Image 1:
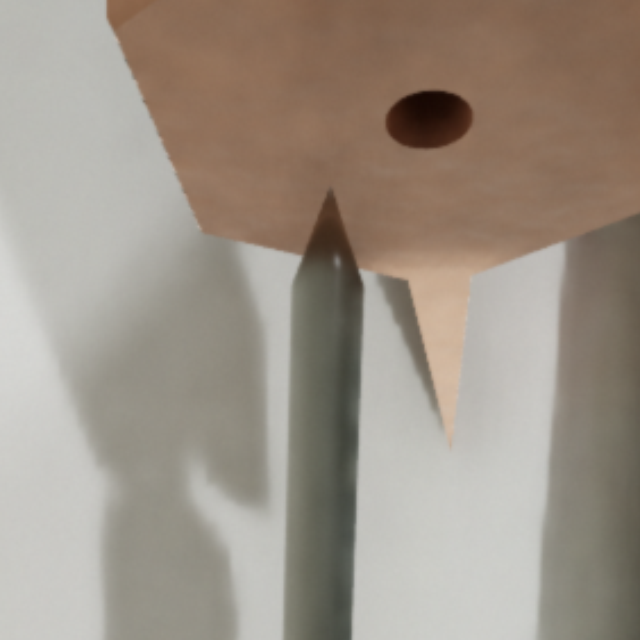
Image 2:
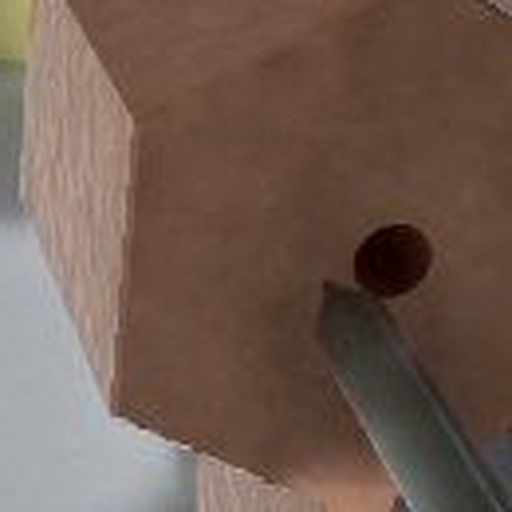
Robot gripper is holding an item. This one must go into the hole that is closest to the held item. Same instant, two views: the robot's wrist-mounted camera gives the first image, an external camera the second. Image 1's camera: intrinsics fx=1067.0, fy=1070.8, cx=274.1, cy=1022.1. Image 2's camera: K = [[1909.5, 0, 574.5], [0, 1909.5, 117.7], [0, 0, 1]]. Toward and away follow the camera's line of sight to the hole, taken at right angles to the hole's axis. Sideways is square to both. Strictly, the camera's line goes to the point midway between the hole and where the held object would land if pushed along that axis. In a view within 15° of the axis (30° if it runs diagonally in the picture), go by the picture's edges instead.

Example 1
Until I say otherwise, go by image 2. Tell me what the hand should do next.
Shift the item 5.0 mm right and 5.1 mm to the far side. Then guide it straight in.
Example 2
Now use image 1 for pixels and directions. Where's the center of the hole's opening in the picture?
(429, 120)
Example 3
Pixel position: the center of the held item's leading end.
(330, 184)
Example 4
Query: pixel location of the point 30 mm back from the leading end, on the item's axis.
(316, 608)
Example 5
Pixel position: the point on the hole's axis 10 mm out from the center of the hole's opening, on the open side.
(422, 269)
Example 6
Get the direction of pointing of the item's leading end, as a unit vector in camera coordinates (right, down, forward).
[0.03, -0.98, -0.19]
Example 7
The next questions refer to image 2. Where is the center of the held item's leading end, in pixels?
(324, 279)
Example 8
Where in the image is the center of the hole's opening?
(393, 261)
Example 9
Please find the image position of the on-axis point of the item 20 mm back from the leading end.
(414, 430)
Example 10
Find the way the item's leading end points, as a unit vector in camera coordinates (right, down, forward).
[-0.40, -0.42, 0.82]
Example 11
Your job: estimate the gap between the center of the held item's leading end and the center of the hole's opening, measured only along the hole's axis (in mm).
4.3 mm
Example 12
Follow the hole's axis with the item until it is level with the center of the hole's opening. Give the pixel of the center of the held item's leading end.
(306, 253)
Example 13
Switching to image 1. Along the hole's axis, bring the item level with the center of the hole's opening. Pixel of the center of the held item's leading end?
(332, 120)
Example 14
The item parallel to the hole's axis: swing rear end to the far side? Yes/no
No
